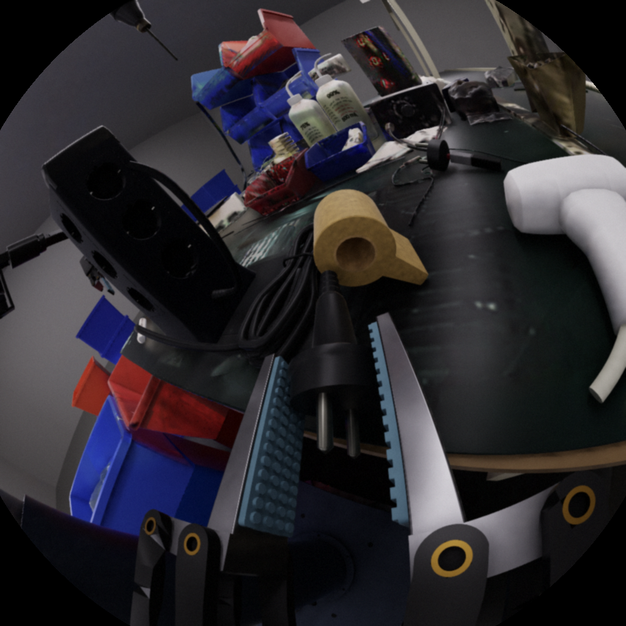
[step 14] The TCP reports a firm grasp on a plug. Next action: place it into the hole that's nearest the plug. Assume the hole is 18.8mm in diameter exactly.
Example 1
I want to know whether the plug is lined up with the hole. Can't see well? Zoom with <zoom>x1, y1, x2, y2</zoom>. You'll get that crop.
<zoom>240, 220, 430, 410</zoom>
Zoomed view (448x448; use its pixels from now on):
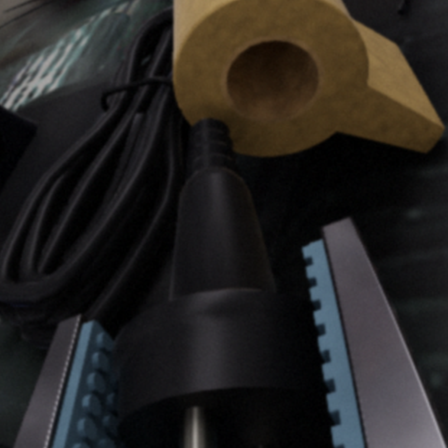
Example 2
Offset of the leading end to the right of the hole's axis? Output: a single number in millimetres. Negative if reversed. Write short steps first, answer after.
Leading end at x=208, y=125, hole at x=272, y=81
Gap along the axis ≈ 2.7 mm
Pushed straight in, it lands at x=208, y=117
Its miss has a component of 69.5 px to the left
Scale that way ≈ 4.85 px/mm
Offset = 69.5 / 4.85 = 14.3 mm
Answer: -14.3
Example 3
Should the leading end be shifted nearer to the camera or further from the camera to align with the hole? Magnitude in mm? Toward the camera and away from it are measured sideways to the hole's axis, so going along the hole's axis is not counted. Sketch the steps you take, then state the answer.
Leading end at x=208, y=125, hole at x=272, y=81
Gap along the axis ≈ 2.7 mm
Pushed straight in, it lands at x=208, y=117
Its miss has a component of 26.8 px further from the camera
Scale that way ≈ 4.0 px/mm
Offset = 26.8 / 4.0 = 6.7 mm
Answer: 6.7 mm nearer
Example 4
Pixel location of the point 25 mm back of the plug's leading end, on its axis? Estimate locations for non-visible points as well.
x=216, y=216
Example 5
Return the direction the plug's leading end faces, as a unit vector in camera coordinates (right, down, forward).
[-0.01, -0.76, 0.65]
